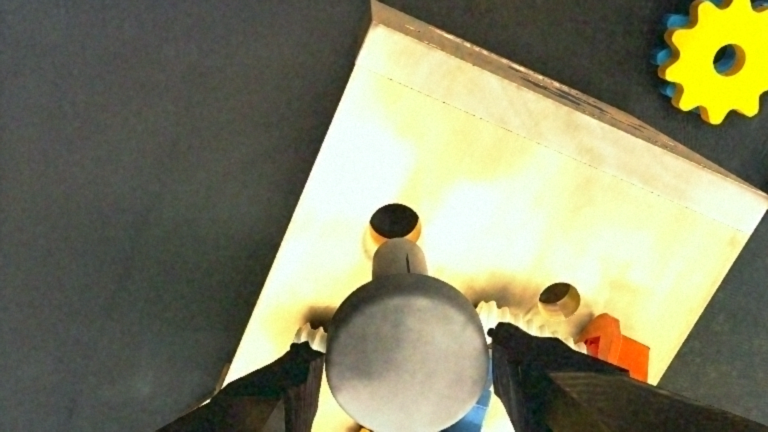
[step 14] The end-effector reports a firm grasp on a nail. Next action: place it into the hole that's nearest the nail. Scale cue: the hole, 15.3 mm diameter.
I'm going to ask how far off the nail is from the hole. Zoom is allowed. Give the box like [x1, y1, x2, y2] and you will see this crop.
[240, 160, 480, 400]
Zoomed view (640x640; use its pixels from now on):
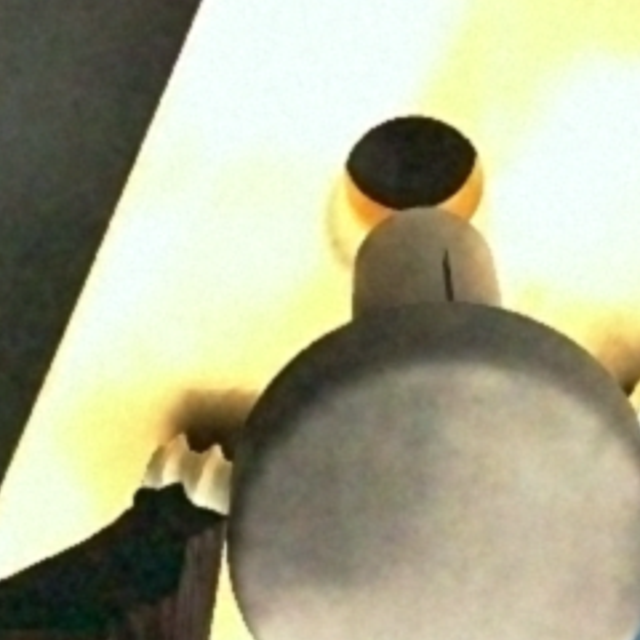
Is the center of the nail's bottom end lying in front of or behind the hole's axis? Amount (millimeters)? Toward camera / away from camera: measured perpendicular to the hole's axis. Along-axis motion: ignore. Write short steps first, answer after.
Leading end at (424, 272), hole at (413, 183)
Gap along the axis ≈ 19.4 mm
Pushed straight in, it lands at (417, 202)
Its miss has a component of 20.1 px away from the viewer
Scale that way ≈ 8.65 px/mm
Offset = 20.1 / 8.65 = 2.3 mm
Final answer: 2.3 mm behind
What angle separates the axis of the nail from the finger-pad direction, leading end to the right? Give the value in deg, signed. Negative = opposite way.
1
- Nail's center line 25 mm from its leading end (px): (432, 381)
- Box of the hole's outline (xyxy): [342, 115, 483, 249]
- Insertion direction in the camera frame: [-0.02, -0.33, 0.94]
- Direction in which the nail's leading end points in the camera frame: [-0.01, -0.32, 0.95]
